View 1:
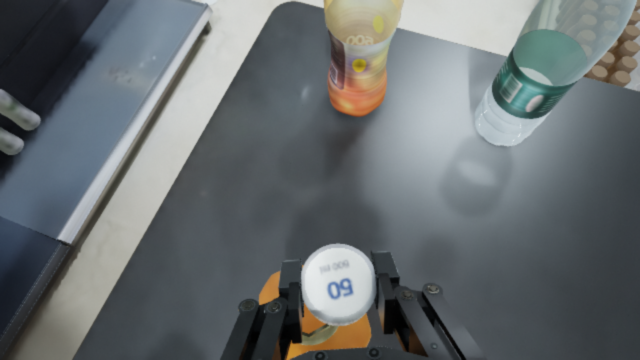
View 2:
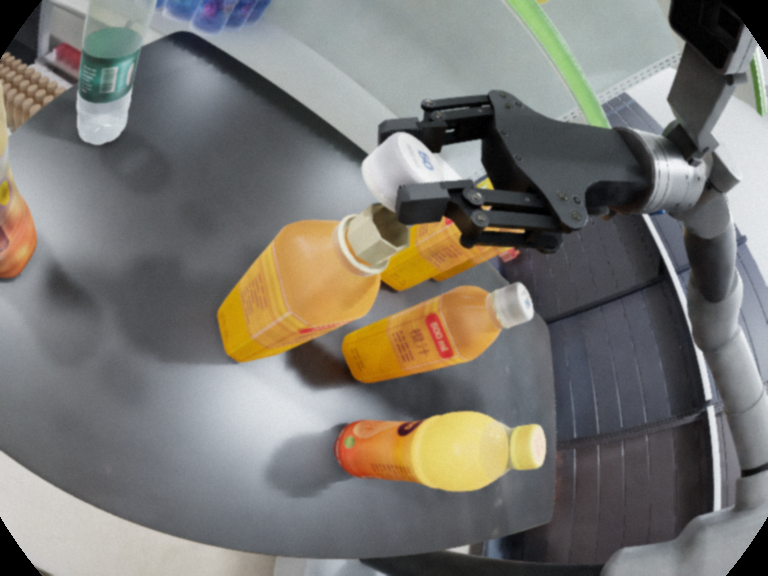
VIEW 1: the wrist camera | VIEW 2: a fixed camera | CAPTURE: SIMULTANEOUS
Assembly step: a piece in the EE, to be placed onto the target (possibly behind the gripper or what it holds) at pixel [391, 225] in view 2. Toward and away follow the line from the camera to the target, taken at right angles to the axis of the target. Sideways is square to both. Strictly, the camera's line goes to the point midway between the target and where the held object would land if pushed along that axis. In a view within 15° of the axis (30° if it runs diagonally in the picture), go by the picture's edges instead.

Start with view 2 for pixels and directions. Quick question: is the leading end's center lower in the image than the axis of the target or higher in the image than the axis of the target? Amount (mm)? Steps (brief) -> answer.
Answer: Leading end at (389, 184), target at (391, 225)
Gap along the axis ≈ 9.4 mm
Pushed straight on, it lands at (375, 195)
Its miss has a component of 33.3 px toward the top of the picture
Scale that way ≈ 2.11 px/mm
Offset = 33.3 / 2.11 = 15.8 mm
Final answer: Higher, 15.8 mm
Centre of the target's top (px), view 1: (306, 306)
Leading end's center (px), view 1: (338, 288)
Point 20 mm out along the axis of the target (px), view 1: (303, 302)
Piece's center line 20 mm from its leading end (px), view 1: (338, 281)
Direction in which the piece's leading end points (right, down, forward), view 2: [-0.66, 0.35, 0.67]
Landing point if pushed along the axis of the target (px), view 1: (338, 290)
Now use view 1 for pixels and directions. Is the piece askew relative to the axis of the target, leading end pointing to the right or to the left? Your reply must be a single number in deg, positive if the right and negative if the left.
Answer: 0
